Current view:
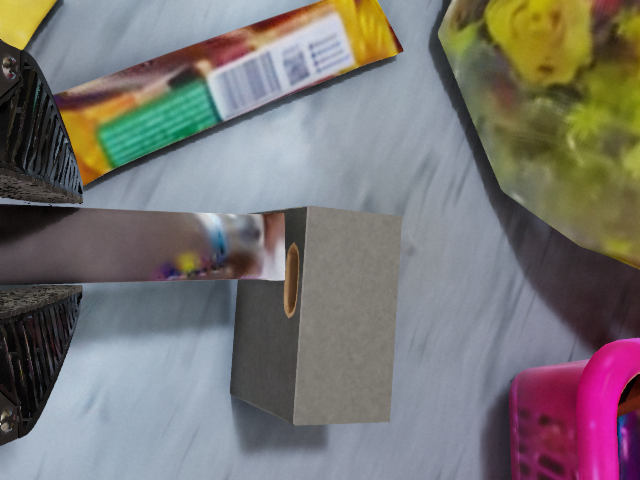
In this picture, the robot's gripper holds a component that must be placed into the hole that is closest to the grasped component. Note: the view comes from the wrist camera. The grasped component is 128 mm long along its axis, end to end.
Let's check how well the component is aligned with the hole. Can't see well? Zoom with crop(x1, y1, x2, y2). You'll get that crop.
crop(10, 0, 390, 380)
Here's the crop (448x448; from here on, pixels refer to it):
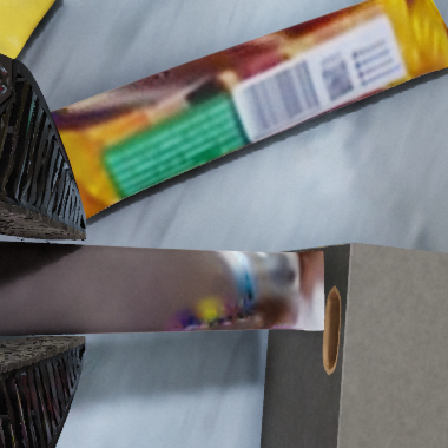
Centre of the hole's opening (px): (331, 330)
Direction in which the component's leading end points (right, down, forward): [0.77, 0.01, 0.64]
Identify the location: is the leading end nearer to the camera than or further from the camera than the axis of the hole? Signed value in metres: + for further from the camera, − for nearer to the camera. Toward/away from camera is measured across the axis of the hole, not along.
-0.0073
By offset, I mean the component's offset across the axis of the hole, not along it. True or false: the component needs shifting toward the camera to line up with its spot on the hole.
False
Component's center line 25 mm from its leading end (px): (247, 290)
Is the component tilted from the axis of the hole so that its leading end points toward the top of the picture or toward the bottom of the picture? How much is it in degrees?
Up, 3.9°
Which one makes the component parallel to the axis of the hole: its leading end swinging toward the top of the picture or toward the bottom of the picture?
Down
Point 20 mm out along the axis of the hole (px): (267, 326)
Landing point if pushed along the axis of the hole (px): (345, 292)
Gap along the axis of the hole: 0.0067 m
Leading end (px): (323, 290)
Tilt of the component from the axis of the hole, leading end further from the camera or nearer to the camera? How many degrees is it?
Further, 12.3°
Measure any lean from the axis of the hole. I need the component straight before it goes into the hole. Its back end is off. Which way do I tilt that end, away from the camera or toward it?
Away from the camera.
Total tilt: 12.9°
